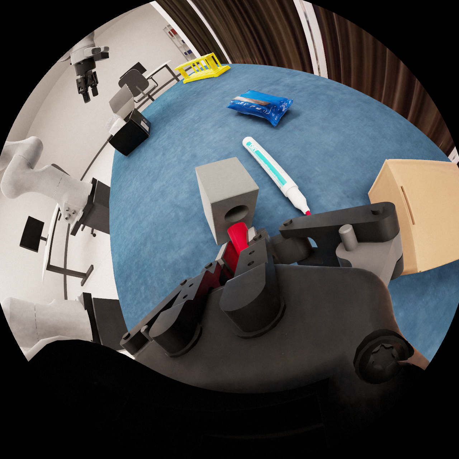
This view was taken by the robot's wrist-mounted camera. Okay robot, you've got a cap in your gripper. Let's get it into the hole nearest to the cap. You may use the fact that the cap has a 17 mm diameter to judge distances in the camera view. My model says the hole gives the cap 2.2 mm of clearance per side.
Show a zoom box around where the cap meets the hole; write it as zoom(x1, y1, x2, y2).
zoom(200, 180, 300, 280)
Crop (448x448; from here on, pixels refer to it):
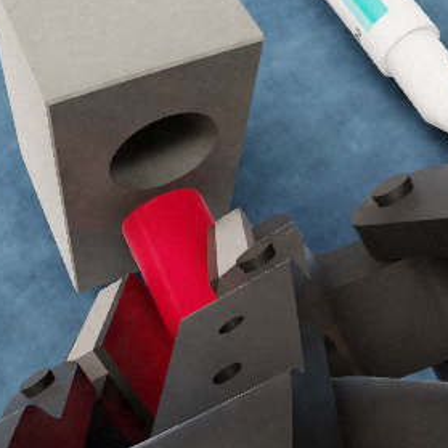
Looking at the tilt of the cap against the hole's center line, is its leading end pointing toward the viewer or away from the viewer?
Toward
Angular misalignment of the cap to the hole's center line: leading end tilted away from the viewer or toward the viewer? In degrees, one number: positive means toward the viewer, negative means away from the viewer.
6
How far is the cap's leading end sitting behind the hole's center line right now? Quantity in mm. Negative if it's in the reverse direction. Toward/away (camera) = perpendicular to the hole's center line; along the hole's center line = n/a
14.2
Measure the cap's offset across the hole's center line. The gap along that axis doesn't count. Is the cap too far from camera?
Yes
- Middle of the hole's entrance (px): [164, 153]
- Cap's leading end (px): [161, 212]
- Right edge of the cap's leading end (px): [199, 192]
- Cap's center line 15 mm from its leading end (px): [193, 278]
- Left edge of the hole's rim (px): [111, 180]
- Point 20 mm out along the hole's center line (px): [211, 243]
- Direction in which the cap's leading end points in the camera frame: [-0.40, -0.84, 0.36]
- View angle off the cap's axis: 69 deg
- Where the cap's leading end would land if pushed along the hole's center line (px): [154, 199]
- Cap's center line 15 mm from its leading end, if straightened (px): [192, 276]
